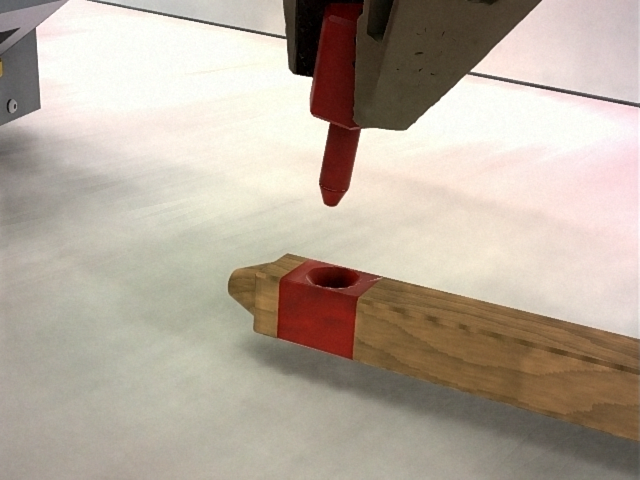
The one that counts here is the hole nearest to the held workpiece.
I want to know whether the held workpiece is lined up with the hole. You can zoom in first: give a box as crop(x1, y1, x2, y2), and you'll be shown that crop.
crop(150, 40, 470, 360)
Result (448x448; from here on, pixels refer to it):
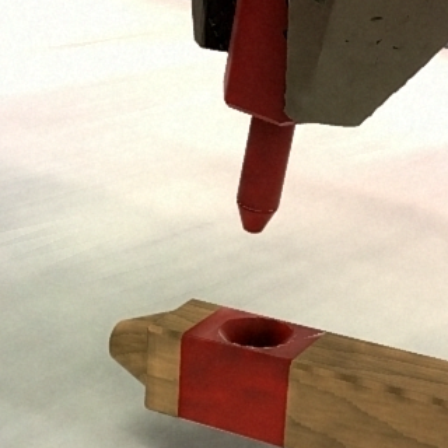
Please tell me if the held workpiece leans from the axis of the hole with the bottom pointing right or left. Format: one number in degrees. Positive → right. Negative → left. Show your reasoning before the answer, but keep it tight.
Bottom at [252, 230]
20 mm back along its center line: [274, 116]
If it were straight, that would be at [259, 109]
The difference has a component of 14.9 px right
At about 6.42 px/mm, that's 14.9 / 6.42 = 2.3 mm
Its top leans asin(2.3 / 20) = 7° that way, so its bottom points left
Answer: -7
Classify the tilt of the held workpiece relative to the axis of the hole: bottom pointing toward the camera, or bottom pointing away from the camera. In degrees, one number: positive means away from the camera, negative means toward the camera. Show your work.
If it were straight, the held workpiece would be seen about 71° from end-on
It's seen about 64° from end-on
Its top leans 71 - 64 = 7° toward the camera, so its bottom points away from the camera
Answer: 7
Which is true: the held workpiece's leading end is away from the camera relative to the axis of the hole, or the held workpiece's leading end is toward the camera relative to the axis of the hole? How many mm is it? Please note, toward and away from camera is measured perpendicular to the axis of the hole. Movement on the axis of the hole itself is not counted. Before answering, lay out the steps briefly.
Bottom at [252, 230], hole at [256, 332]
Gap along the axis ≈ 18.8 mm
Pushed straight in, it lands at [245, 336]
Its miss has a component of 4.7 px toward the camera
Scale that way ≈ 2.34 px/mm
Offset = 4.7 / 2.34 = 2.0 mm
Answer: toward, 2.0 mm
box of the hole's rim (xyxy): [222, 319, 289, 346]
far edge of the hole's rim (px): [256, 319]
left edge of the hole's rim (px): [221, 329]
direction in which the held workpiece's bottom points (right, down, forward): [-0.17, 0.86, 0.48]
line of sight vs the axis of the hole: 67 degrees
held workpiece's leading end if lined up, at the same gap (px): [263, 226]
